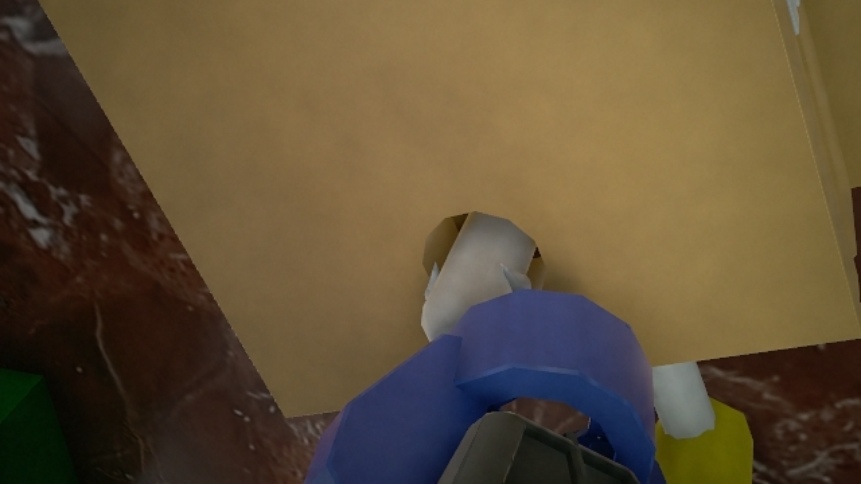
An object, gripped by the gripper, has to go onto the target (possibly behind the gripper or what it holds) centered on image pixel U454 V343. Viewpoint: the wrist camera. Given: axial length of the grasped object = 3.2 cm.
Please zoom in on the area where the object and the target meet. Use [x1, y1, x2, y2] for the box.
[340, 84, 740, 484]
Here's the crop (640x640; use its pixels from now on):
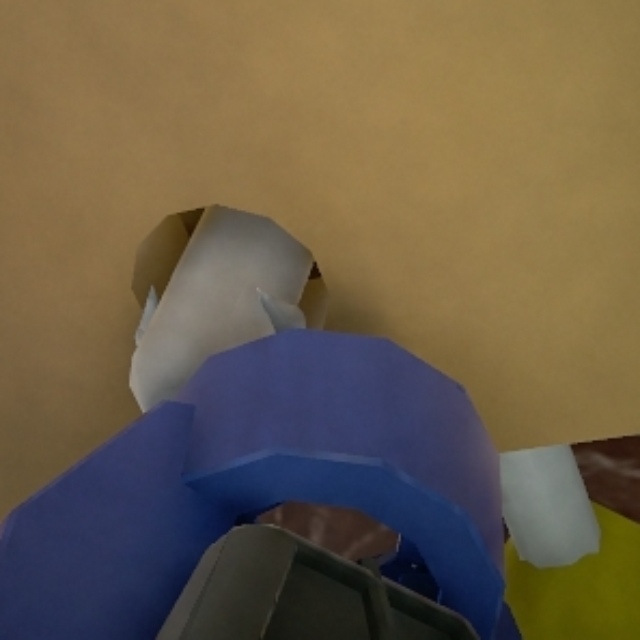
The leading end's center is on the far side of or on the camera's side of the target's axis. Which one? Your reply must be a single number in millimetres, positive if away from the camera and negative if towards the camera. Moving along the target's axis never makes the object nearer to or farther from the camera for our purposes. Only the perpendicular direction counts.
-2.7
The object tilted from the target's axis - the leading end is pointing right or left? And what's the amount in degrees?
Left, 6.7°
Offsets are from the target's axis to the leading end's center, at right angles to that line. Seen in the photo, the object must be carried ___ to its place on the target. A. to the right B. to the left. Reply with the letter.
B
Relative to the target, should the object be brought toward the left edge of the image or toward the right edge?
It should be brought toward the left edge.
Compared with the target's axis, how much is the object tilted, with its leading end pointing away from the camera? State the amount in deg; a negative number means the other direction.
4.2
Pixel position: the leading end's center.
(323, 465)
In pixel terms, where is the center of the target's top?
(183, 415)
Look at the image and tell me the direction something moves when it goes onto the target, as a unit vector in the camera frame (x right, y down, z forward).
[0.28, -0.54, 0.80]
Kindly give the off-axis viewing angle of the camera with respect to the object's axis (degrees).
38.5°
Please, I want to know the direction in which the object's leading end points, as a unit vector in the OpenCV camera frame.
[0.15, -0.52, 0.84]
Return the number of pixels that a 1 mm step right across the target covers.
15.2
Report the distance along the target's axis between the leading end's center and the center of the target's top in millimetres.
2.8 mm
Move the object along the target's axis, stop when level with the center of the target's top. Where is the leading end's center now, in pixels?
(332, 437)
